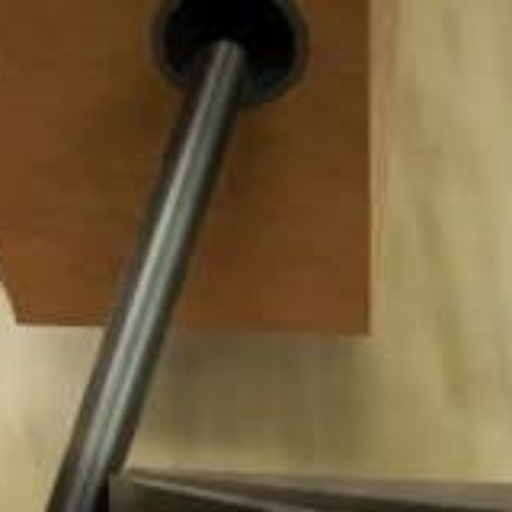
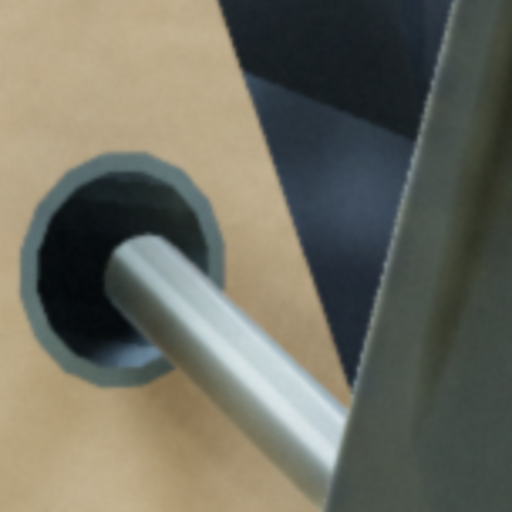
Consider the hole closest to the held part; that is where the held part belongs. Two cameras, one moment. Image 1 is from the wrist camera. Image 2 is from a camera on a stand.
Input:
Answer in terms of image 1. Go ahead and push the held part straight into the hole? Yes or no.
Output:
No. Swing the held part's back end 4° right and 19° to the near side, pivoting on its leading end. Then slide it straight in.
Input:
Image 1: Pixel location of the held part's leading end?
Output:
[227, 52]
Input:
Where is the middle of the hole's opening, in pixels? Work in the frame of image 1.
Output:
[229, 45]
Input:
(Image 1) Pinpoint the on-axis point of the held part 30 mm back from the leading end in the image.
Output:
[108, 415]
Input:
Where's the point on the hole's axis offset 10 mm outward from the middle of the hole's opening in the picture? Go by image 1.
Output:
[208, 133]
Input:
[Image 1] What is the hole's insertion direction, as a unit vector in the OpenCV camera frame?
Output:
[0.21, -0.82, 0.53]
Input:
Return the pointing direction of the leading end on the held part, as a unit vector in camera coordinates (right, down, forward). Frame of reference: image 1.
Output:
[0.30, -0.93, 0.22]
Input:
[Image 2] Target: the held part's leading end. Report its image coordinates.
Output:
[133, 265]
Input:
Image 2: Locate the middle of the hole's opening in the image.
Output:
[123, 269]
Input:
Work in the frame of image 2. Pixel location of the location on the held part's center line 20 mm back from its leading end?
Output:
[306, 434]
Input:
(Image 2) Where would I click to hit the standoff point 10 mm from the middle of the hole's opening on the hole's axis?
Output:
[220, 283]
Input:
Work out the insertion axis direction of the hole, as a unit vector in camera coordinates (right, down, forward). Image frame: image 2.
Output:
[-0.49, 0.06, 0.87]
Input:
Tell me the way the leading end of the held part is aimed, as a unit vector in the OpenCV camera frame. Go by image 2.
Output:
[-0.42, -0.27, 0.87]
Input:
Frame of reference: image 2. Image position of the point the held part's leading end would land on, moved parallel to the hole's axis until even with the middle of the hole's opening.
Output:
[123, 264]
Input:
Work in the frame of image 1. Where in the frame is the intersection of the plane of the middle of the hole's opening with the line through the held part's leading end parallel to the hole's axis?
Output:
[229, 42]
